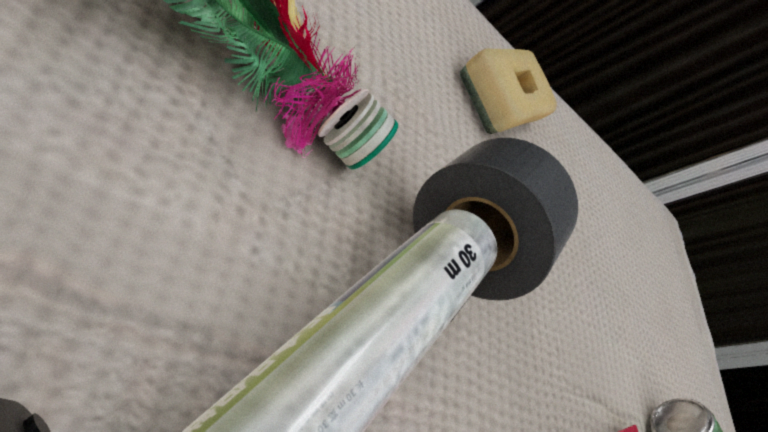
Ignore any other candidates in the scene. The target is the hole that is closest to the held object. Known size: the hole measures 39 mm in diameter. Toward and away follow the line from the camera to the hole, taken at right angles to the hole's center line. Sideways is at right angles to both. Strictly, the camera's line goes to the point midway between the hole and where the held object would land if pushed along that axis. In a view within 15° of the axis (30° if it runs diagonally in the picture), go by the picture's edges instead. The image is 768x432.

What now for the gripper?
Shift the held object 3.1 mm right and 1.2 mm away from the camera. Then push it straight in.
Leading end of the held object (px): (463, 241)
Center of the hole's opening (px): (478, 235)
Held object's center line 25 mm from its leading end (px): (440, 265)
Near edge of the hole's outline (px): (500, 211)
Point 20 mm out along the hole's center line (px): (462, 251)
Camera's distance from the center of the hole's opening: 26.0 cm
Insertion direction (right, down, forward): [0.53, -0.39, 0.75]
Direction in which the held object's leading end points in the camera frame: [0.54, -0.40, 0.74]
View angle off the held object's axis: 37°
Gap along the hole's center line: 14.9 mm
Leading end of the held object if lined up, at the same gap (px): (466, 247)
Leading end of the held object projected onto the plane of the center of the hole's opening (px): (475, 229)
